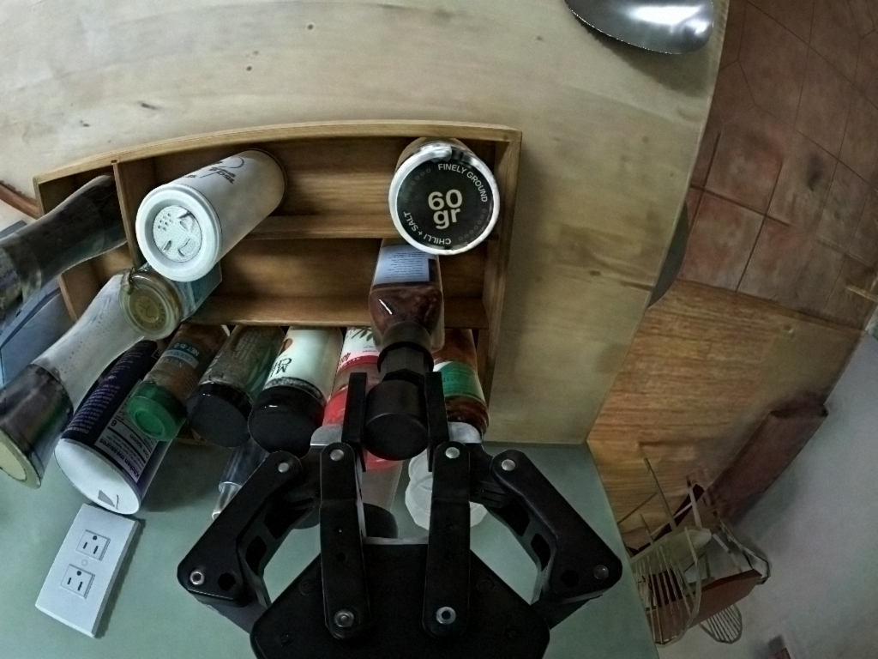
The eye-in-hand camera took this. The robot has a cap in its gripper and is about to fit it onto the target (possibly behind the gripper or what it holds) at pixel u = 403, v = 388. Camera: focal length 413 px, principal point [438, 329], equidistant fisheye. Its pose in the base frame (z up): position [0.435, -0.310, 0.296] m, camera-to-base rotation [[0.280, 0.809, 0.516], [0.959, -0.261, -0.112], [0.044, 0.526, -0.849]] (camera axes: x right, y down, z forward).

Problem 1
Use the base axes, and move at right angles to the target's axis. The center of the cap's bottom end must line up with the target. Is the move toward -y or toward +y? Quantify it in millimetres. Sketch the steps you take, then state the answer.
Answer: Move to the right ≈ 3.0 mm, along [0.37, 0.93, 0.00]
Move further from the camera ≈ -4.1 mm, along [0.93, -0.37, 0.00]
y: 3.0 × 0.93 + -4.1 × -0.37 = 4.3 mm
Final answer: +y, 4.3 mm
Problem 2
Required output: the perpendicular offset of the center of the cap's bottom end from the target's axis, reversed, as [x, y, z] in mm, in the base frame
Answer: [-2.7, 4.3, 0.0]
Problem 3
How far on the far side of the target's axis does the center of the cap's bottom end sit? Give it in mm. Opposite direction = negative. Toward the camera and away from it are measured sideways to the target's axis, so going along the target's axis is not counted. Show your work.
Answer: Leading end at [396, 404], target at [403, 388]
Gap along the axis ≈ 5.6 mm
Pushed straight on, it lands at [396, 395]
Its miss has a component of 7.2 px further from the camera
Scale that way ≈ 1.79 px/mm
Offset = 7.2 / 1.79 = 4.0 mm
Final answer: 4.0
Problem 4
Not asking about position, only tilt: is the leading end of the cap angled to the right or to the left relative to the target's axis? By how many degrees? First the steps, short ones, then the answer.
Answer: Leading end at [396, 404]
20 mm back along its center line: [396, 438]
If it were straight, that would be at [394, 439]
The difference has a component of 1.9 px to the right
At about 2.63 px/mm, that's 1.9 / 2.63 = 0.7 mm
Its back end leans asin(0.7 / 20) = 2° that way, so its leading end points to the left
Final answer: Left, 2°
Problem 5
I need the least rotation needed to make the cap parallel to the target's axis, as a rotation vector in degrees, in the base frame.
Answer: [2, 0, 0]
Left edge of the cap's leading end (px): [364, 403]
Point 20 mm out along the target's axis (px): [402, 421]
